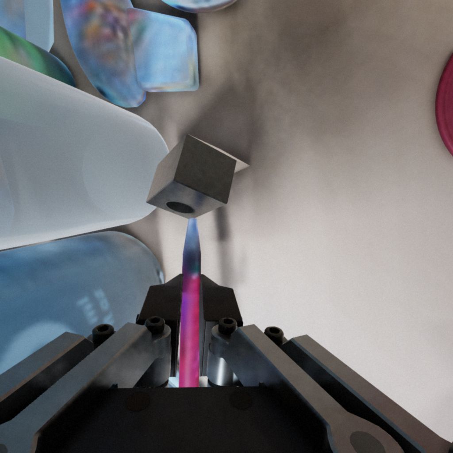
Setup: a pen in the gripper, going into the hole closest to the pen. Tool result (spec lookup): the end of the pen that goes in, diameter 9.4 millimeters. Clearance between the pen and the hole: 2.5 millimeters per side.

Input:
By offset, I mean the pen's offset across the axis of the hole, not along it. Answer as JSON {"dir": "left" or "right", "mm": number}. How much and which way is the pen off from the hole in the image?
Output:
{"dir": "right", "mm": 8.0}
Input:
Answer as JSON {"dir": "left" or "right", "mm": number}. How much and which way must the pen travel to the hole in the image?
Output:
{"dir": "left", "mm": 8.0}
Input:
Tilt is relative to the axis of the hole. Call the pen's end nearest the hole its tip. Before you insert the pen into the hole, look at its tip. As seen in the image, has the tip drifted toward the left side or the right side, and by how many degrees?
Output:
The left side, 13 degrees
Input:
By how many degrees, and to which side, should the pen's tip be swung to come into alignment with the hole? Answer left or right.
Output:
13 degrees, right
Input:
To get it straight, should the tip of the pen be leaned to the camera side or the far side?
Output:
Lean it 9° to the far side.
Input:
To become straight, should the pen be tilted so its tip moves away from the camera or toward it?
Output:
It should be tilted so its tip moves away from the camera.
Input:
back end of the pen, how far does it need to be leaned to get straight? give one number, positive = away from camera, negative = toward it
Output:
-9°
